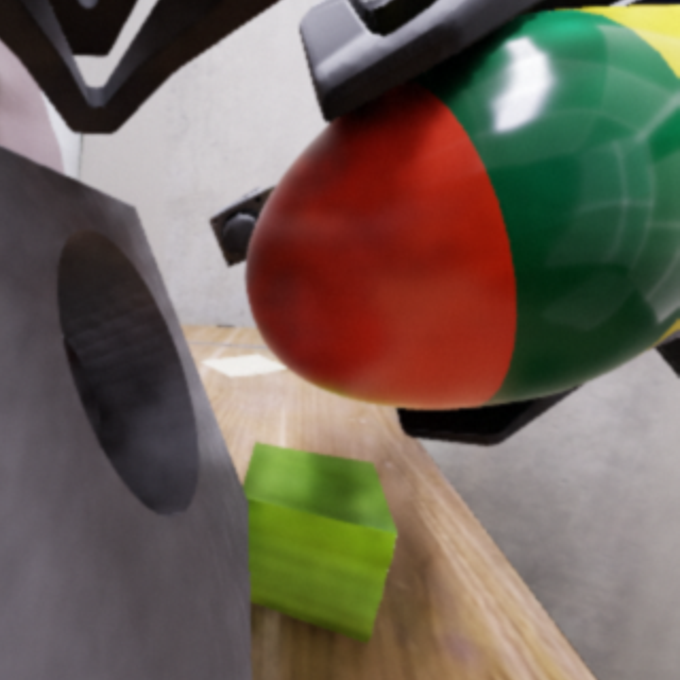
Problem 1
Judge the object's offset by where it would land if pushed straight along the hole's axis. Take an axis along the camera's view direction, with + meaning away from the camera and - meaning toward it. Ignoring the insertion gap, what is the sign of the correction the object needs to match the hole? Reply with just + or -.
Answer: -
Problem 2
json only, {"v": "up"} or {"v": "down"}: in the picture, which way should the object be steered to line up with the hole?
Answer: {"v": "down"}
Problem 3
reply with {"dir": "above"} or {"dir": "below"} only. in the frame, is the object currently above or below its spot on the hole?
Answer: {"dir": "above"}
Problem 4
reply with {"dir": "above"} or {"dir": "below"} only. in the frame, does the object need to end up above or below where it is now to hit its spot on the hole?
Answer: {"dir": "below"}
